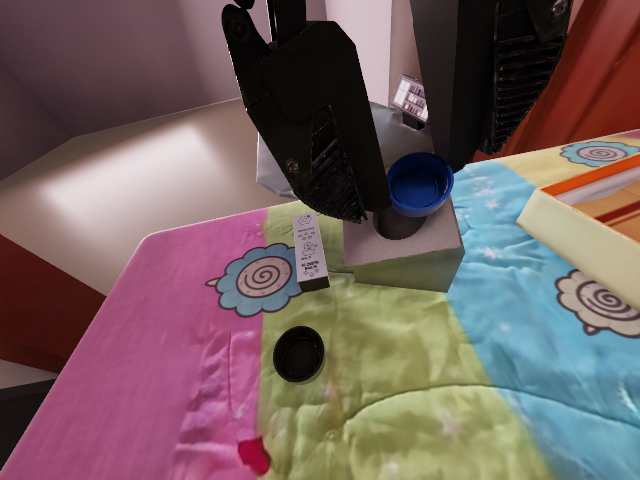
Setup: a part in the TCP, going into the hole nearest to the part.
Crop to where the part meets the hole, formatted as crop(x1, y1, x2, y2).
crop(310, 120, 490, 300)
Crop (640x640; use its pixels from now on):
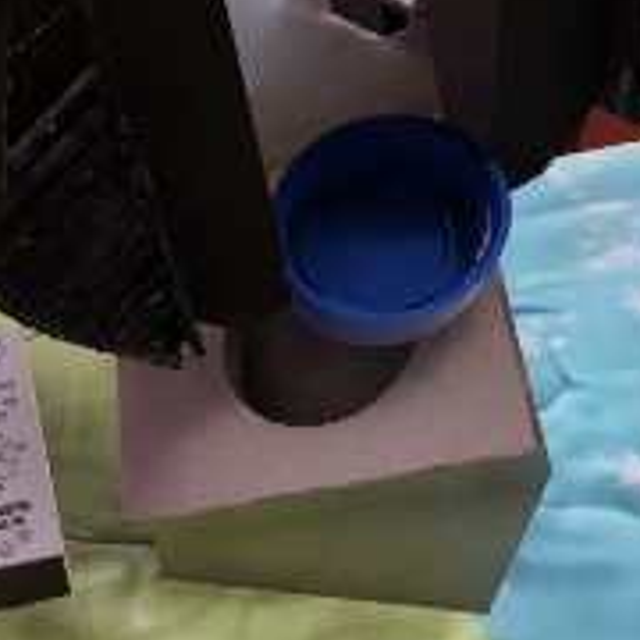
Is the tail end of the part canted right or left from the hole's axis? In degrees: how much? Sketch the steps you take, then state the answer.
Leading end at [373, 256]
10 mm back along its center line: [381, 227]
If it were straight, that would be at [354, 226]
The difference has a component of 25.4 px right
At about 7.36 px/mm, that's 25.4 / 7.36 = 3.5 mm
Its tail end leans asin(3.5 / 10) = 20° that way, so its leading end points left
Answer: Right, 20°
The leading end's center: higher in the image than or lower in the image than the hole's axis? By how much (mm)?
Higher, 5.8 mm
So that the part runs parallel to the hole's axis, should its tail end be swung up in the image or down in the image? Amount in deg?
Up, 7°
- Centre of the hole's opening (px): [313, 334]
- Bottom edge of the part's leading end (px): [387, 348]
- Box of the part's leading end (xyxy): [272, 168, 482, 349]
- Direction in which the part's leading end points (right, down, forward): [0.28, 0.23, 0.93]
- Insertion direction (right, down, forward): [0.60, 0.29, 0.75]
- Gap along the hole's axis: 9.0 mm
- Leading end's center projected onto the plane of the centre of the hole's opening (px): [389, 280]
